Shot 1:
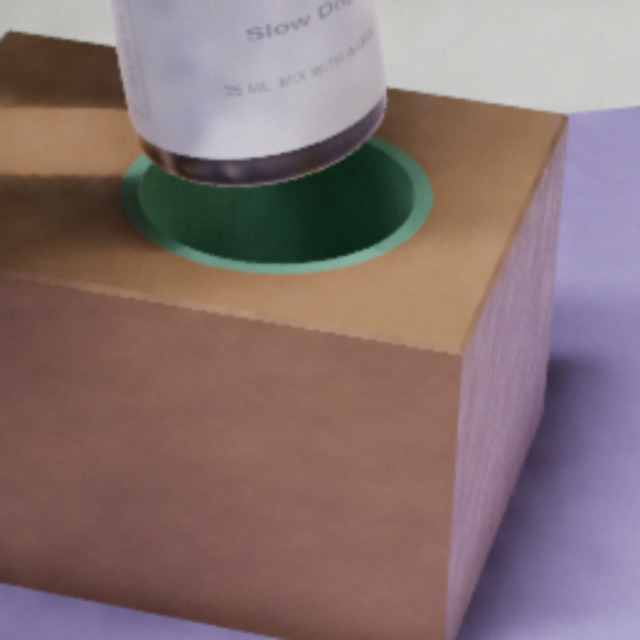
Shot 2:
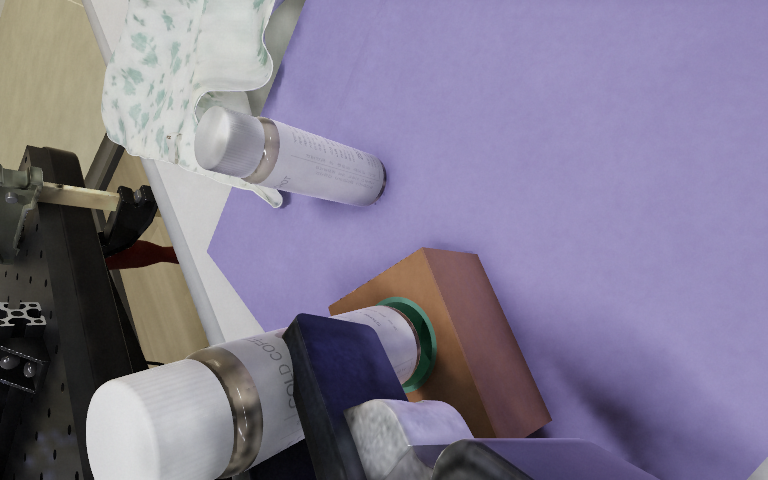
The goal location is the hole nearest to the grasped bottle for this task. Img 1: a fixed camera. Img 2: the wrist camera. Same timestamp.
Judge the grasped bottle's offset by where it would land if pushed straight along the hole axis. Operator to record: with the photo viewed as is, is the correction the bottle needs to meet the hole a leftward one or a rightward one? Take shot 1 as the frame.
Rightward
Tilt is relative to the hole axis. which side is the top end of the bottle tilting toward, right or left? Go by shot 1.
left
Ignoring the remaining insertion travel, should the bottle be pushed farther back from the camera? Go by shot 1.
Yes.
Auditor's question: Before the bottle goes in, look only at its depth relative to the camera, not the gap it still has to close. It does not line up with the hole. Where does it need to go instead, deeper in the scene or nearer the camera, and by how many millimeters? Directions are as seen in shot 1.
Deeper in the scene, 3.0 mm
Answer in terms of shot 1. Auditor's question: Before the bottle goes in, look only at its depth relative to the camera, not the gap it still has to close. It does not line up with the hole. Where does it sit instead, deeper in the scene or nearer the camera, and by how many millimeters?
Nearer the camera, 3.0 mm
